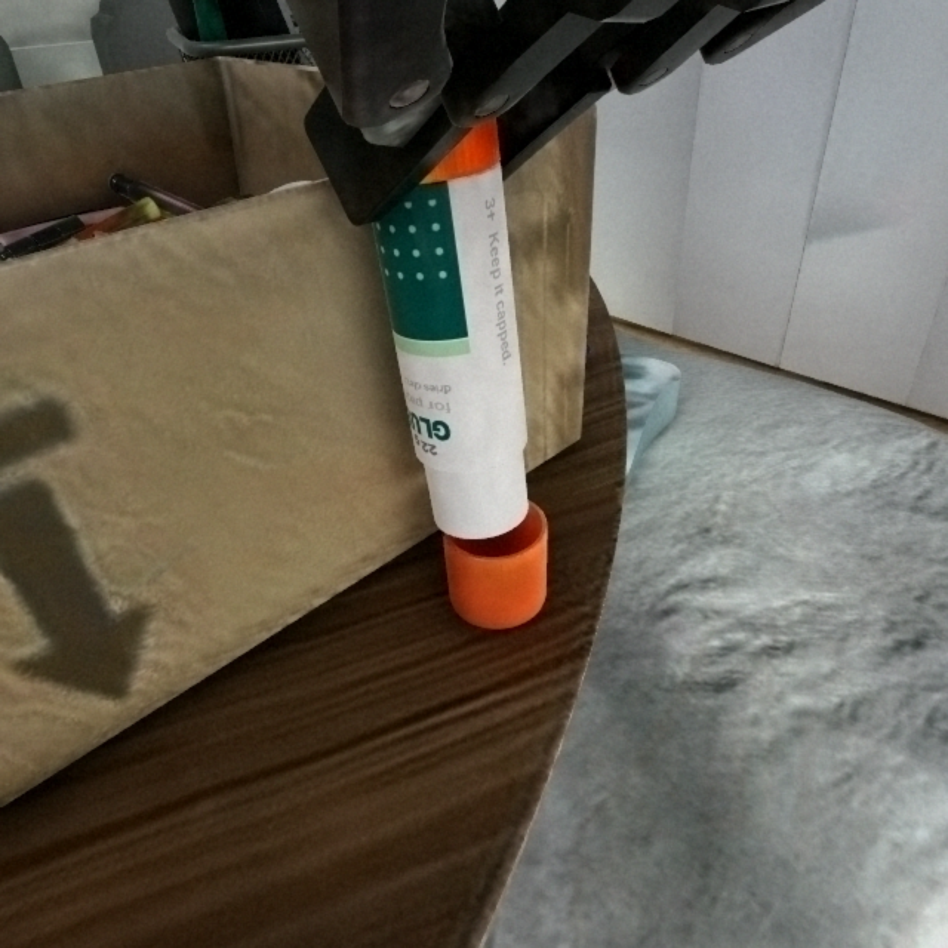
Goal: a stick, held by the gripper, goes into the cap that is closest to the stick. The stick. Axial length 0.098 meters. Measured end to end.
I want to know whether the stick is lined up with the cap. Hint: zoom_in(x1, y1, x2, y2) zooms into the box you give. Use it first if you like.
zoom_in(280, 190, 740, 650)
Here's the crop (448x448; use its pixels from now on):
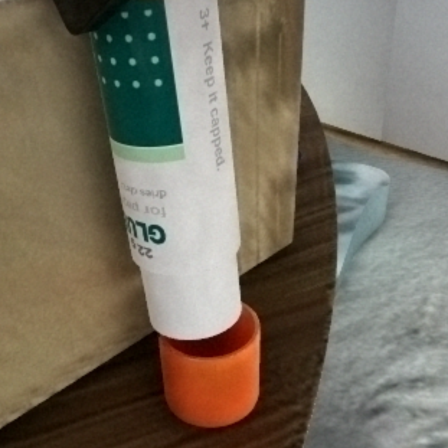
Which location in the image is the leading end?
(195, 312)
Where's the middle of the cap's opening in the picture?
(208, 325)
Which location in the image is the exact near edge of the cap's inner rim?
(210, 357)
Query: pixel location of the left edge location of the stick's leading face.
(150, 317)
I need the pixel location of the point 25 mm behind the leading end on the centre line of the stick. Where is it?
(183, 225)
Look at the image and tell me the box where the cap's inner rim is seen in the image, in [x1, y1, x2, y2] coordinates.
[162, 297, 254, 357]
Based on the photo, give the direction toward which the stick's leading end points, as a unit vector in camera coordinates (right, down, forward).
[0.12, 0.84, 0.52]
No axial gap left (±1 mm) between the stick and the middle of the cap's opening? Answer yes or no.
no
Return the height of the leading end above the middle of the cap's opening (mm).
5
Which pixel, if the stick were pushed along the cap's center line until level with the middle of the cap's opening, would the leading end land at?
(196, 325)
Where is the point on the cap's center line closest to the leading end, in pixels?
(207, 312)
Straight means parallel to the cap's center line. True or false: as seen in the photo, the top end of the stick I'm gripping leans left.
True
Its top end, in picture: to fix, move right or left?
right
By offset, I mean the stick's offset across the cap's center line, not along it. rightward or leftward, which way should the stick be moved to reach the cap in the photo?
rightward
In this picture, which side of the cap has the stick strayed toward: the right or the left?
It has strayed toward the left.
